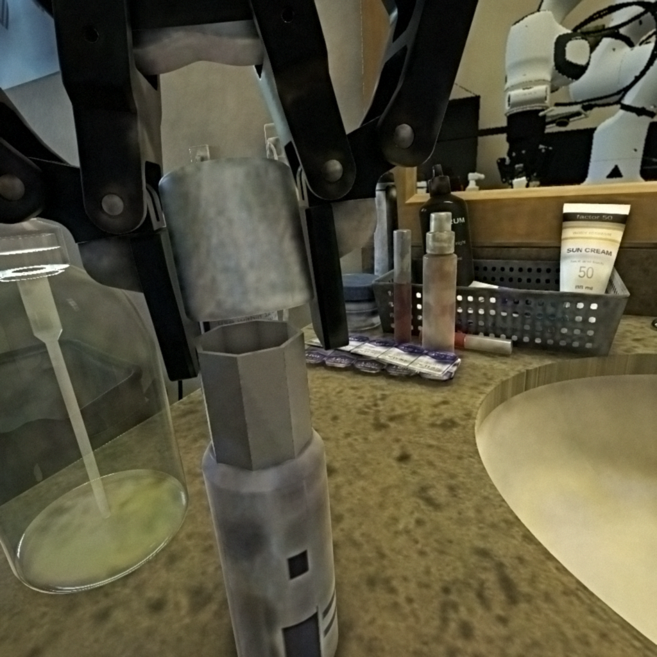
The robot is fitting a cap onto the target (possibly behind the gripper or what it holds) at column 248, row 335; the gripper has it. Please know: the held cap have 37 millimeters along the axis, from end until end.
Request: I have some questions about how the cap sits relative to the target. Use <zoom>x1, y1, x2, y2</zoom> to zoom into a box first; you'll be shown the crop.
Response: <zoom>110, 180, 380, 450</zoom>
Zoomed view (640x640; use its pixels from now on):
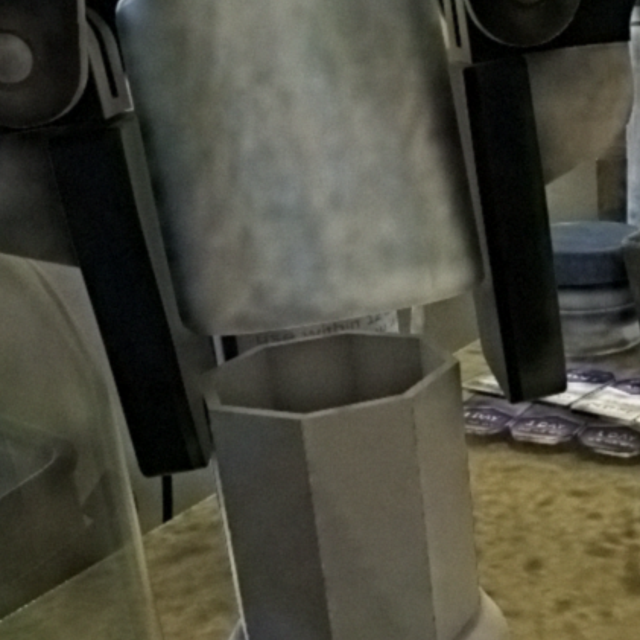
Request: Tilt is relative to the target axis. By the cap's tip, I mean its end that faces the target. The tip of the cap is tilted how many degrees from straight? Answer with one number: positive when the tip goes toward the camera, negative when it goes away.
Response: +11°
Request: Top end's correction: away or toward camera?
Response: toward
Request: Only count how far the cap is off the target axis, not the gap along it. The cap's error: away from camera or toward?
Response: Away from the camera.
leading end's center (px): (341, 309)
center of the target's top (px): (328, 368)
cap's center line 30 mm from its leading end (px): (292, 44)
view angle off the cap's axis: 85°
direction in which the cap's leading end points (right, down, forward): [0.15, 0.98, 0.15]
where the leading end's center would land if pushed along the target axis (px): (347, 358)
